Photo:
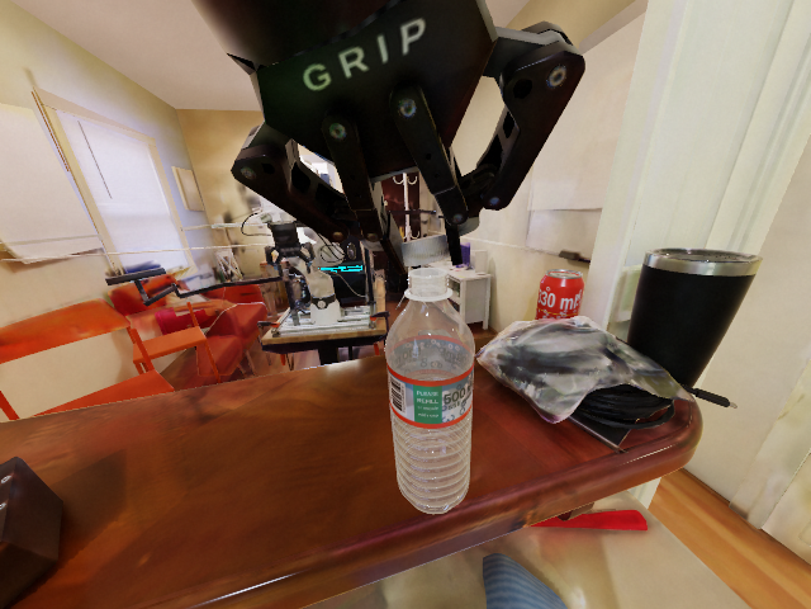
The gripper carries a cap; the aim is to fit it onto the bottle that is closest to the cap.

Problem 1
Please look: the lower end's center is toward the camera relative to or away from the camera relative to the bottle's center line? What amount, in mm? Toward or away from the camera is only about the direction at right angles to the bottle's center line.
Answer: Can't tell exactly from this view: probably between 7.0 mm toward and 8.0 mm away. I'd look again from closer, or from another side.
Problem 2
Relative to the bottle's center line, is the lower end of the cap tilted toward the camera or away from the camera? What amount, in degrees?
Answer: toward, 3 degrees
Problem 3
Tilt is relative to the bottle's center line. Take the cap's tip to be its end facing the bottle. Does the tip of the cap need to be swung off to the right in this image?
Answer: No.
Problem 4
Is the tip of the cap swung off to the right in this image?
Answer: Yes.
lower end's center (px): [427, 260]
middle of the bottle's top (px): [428, 271]
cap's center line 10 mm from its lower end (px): [424, 245]
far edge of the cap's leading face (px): [427, 257]
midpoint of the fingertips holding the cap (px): [428, 258]
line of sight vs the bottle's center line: 77 degrees
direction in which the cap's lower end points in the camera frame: [0.22, 0.94, 0.28]
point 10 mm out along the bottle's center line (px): [427, 256]
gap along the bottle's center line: 6.0 mm
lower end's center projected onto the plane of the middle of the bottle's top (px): [427, 269]
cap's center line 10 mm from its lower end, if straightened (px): [426, 245]
